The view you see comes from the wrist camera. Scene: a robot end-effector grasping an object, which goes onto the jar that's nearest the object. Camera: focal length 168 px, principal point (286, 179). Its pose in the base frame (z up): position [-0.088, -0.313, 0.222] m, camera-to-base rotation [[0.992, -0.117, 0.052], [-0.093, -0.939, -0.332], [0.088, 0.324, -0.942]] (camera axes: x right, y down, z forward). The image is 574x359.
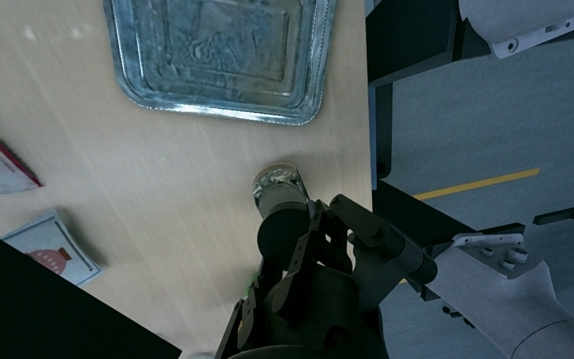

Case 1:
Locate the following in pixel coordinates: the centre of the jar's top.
(283, 211)

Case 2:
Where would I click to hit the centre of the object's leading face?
(292, 230)

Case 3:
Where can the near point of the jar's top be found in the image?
(280, 190)

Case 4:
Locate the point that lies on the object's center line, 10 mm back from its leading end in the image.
(291, 236)

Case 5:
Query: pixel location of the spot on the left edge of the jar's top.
(260, 215)

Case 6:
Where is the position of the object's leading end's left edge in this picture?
(261, 234)

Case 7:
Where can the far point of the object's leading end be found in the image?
(296, 258)

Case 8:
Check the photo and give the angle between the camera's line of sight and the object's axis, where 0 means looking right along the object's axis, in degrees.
28

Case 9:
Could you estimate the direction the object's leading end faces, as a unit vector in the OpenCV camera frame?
[0.07, -0.19, 0.98]

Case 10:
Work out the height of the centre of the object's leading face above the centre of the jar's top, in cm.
3.55

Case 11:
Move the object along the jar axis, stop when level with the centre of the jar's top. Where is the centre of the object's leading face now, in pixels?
(288, 213)

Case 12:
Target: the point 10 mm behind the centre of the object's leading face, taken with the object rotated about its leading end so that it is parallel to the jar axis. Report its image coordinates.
(293, 237)

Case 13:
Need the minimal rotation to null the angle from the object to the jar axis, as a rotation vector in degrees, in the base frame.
[9, 8, 0]

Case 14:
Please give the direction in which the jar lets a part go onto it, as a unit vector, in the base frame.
[0.00, 0.00, -1.00]

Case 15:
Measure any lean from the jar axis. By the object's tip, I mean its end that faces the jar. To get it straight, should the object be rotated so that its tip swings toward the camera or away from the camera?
Toward the camera

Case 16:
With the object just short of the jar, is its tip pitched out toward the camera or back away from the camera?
Back away from the camera

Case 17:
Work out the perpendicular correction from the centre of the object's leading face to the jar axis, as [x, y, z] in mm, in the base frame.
[-5.9, 2.7, 0.0]

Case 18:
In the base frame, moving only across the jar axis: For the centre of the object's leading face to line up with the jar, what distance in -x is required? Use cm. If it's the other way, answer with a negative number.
+0.59

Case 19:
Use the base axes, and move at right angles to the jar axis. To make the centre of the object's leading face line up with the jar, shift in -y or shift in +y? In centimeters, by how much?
0.27 cm +y

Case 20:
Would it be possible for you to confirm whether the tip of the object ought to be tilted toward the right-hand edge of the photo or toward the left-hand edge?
It ought to be tilted toward the left-hand edge.

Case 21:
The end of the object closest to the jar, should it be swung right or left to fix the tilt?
It should be swung left.
